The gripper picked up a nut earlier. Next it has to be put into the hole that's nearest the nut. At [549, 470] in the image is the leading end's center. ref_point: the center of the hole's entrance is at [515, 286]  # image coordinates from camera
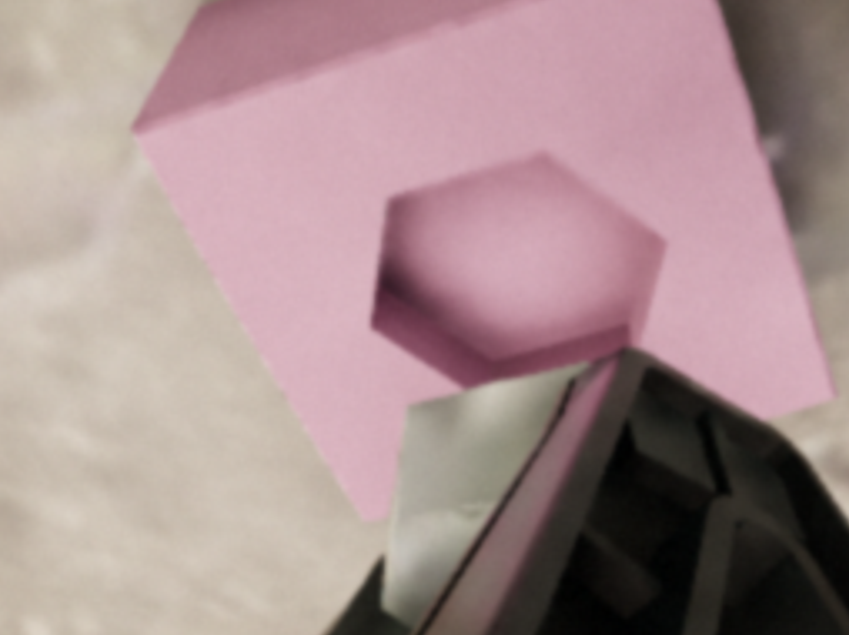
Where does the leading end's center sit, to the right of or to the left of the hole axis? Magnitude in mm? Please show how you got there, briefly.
Leading end at [549, 470], hole at [515, 286]
Gap along the axis ≈ 23.7 mm
Pushed straight in, it lands at [546, 255]
Its miss has a component of 30.9 px to the right
Scale that way ≈ 12.81 px/mm
Offset = 30.9 / 12.81 = 2.4 mm
=> Right, 2.4 mm
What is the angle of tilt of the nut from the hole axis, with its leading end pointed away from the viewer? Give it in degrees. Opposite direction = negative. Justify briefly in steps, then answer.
Leading end at [549, 470]
10 mm back along its center line: [552, 602]
If it were straight, that would be at [551, 591]
The difference has a component of 12.7 px away from the viewer
At about 10.93 px/mm, that's 12.7 / 10.93 = 1.2 mm
Its rear end leans asin(1.2 / 10) = 7° that way, so its leading end points toward the viewer
=> -7
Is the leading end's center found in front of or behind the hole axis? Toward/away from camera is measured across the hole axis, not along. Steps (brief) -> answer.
Leading end at [549, 470], hole at [515, 286]
Gap along the axis ≈ 23.7 mm
Pushed straight in, it lands at [546, 255]
Its miss has a component of 31.7 px toward the viewer
Scale that way ≈ 10.35 px/mm
Offset = 31.7 / 10.35 = 3.1 mm
=> In front
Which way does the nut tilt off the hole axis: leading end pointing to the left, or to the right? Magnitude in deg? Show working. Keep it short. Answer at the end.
Leading end at [549, 470]
10 mm back along its center line: [552, 602]
If it were straight, that would be at [551, 591]
The difference has a component of 0.6 px to the right
At about 17.6 px/mm, that's 0.6 / 17.6 = 0.0 mm
Its rear end leans asin(0.0 / 10) = 0° that way
=> 0°
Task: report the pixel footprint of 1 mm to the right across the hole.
12.7
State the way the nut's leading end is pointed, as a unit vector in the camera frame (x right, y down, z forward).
[-0.01, -0.54, 0.84]
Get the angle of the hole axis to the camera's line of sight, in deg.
36°
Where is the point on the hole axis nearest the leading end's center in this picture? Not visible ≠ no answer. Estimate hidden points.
[511, 503]
